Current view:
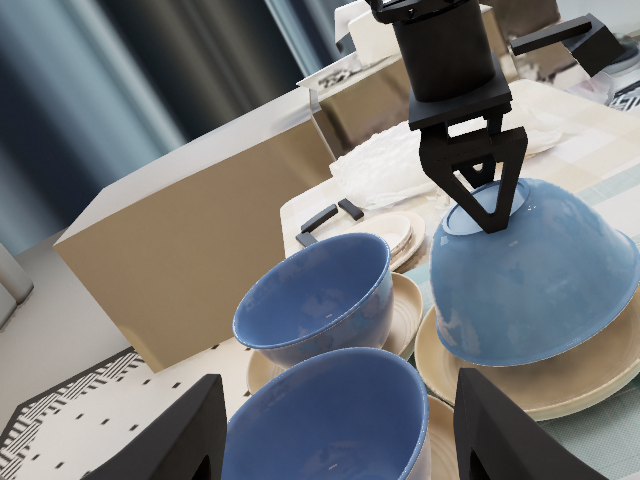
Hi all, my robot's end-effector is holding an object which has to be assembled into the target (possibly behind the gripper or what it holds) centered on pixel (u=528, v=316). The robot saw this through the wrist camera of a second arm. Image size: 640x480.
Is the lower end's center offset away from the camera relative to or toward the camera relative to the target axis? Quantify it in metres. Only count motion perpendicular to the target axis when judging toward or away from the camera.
away, 0.0175 m
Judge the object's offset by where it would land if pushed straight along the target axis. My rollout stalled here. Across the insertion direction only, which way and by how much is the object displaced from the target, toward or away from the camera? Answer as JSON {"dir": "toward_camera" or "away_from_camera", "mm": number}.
{"dir": "away_from_camera", "mm": 17.5}
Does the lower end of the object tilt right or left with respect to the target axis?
right
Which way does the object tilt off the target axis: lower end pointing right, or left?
right
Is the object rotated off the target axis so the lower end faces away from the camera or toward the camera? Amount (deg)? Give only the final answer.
toward, 0.7 degrees
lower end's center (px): [530, 289]
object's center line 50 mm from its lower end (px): [505, 243]
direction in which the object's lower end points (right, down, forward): [0.53, 0.77, 0.36]
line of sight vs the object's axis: 55.2 degrees
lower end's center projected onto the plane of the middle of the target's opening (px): [535, 300]
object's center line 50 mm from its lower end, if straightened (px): [510, 241]
